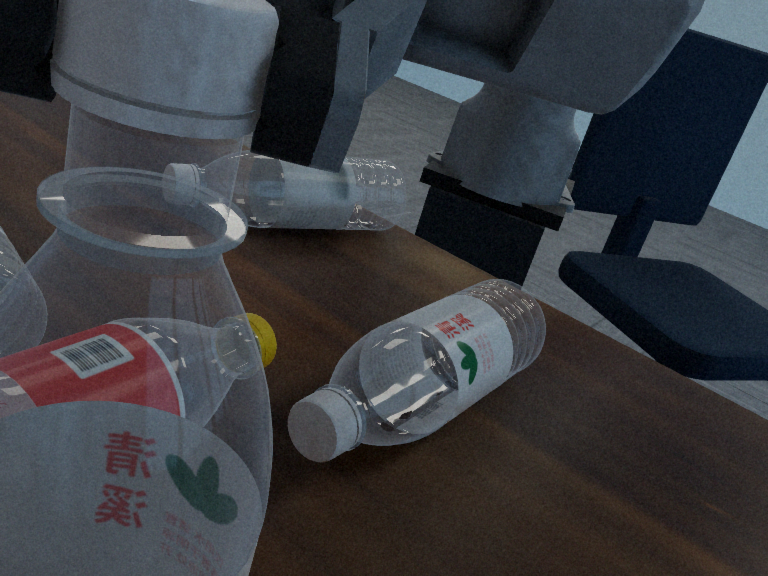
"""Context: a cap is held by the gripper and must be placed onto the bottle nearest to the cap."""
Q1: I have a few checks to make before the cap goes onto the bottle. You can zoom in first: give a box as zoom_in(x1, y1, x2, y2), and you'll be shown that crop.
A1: zoom_in(0, 0, 420, 420)
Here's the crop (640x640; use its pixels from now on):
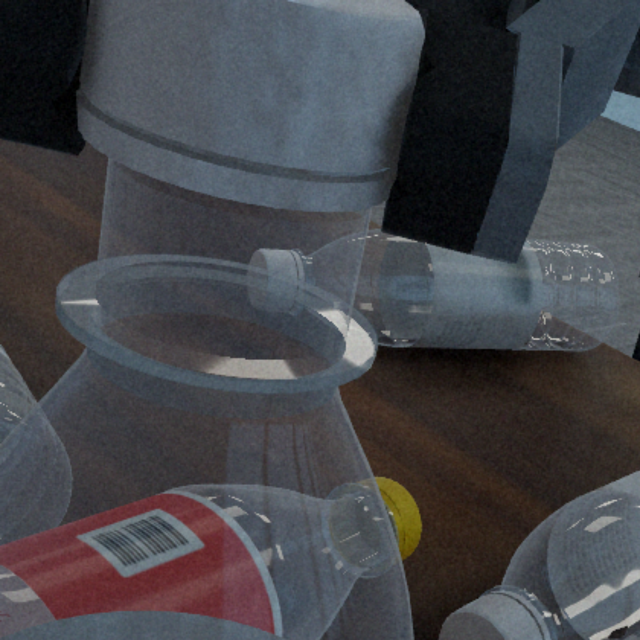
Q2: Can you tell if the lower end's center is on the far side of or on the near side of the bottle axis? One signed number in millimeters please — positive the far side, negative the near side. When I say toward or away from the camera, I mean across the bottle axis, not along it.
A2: 0
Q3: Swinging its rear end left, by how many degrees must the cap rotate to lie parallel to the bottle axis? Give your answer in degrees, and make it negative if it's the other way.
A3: 0
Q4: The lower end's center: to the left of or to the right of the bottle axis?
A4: left
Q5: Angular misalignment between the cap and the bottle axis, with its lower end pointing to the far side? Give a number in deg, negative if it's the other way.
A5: 1
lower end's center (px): (241,155)
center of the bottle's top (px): (225,307)
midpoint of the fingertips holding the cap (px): (233,158)
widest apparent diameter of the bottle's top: 323 px
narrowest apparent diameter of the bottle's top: 114 px
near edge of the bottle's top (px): (216,371)
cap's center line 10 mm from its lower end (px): (257,57)
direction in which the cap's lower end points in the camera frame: [-0.28, 0.87, 0.42]
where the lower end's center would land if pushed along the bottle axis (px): (219,305)
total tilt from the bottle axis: 1°
